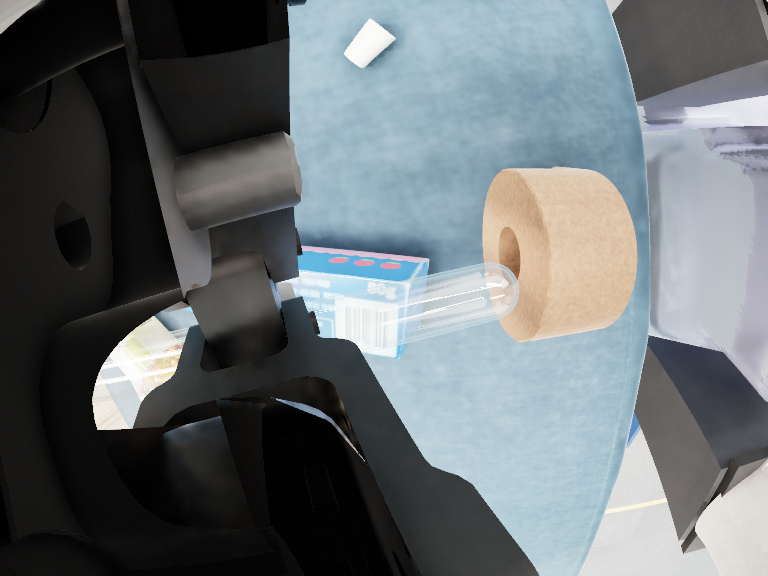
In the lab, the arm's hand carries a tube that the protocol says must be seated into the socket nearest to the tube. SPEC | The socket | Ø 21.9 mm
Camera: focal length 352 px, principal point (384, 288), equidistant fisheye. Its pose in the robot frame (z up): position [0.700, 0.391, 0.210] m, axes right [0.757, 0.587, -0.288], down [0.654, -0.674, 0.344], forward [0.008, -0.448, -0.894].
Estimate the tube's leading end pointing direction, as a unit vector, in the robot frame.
[0.60, 0.65, -0.47]
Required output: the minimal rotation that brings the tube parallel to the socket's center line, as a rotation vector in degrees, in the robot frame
[5, -7, -4]
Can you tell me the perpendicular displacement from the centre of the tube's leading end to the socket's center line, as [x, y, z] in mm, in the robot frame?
[-7.9, 3.9, -8.7]
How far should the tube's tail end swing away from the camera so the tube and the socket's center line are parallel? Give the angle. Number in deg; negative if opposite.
7
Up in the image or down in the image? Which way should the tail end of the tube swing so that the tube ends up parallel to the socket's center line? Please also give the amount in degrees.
up, 7°
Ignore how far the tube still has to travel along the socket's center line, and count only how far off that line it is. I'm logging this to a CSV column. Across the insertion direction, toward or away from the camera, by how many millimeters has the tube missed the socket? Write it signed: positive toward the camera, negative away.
6.2
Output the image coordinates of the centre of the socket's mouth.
(508, 255)
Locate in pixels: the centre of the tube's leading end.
(515, 285)
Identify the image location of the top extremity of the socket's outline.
(505, 226)
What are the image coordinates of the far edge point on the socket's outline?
(498, 257)
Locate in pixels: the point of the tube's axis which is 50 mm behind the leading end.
(377, 318)
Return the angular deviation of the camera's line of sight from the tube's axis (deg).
62°
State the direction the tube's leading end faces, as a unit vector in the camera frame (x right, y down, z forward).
[0.97, -0.21, 0.13]
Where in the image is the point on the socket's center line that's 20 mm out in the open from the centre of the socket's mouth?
(457, 260)
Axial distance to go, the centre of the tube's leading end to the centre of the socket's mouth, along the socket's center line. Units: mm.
1.1 mm
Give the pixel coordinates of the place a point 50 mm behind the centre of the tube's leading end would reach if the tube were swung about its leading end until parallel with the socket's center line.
(373, 299)
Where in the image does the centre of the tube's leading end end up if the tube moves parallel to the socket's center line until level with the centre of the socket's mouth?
(517, 284)
